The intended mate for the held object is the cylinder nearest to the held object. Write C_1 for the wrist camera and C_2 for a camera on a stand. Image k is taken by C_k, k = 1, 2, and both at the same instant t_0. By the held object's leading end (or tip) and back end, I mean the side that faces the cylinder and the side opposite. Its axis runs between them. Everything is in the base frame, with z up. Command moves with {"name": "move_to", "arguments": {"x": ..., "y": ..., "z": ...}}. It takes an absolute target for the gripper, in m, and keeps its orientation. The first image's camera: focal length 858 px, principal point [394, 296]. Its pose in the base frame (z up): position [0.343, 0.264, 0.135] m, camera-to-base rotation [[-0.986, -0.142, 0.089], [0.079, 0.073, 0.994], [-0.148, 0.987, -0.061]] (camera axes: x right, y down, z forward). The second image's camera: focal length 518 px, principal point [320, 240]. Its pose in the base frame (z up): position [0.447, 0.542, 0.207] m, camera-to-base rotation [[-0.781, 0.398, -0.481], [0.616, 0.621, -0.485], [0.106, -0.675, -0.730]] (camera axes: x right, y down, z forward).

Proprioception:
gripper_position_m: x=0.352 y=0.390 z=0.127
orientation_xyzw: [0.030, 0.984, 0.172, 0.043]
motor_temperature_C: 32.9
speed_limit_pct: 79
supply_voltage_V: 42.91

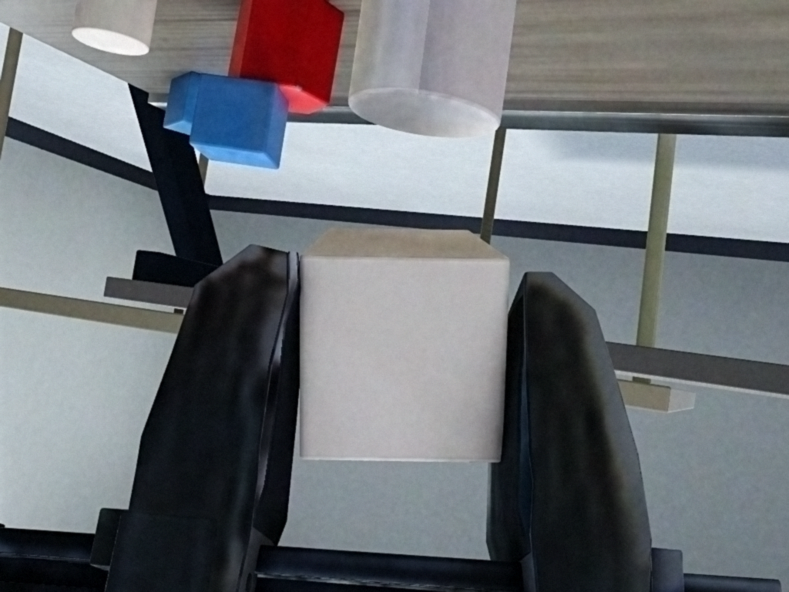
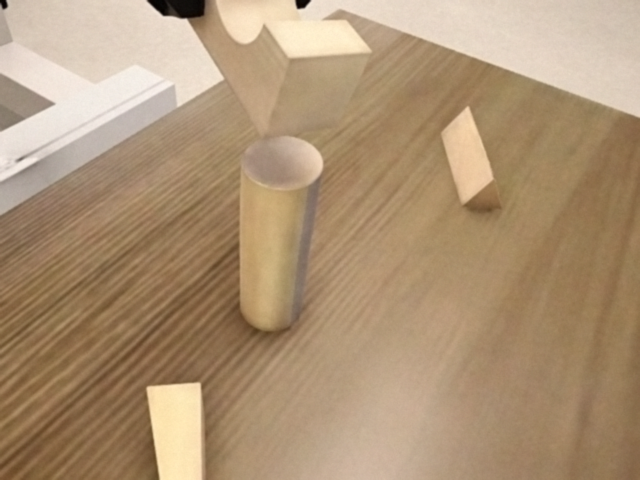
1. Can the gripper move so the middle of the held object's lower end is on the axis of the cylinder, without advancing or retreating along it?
{"name": "move_to", "arguments": {"x": 0.353, "y": 0.408, "z": 0.127}}
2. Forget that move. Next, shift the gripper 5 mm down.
{"name": "move_to", "arguments": {"x": 0.352, "y": 0.390, "z": 0.122}}
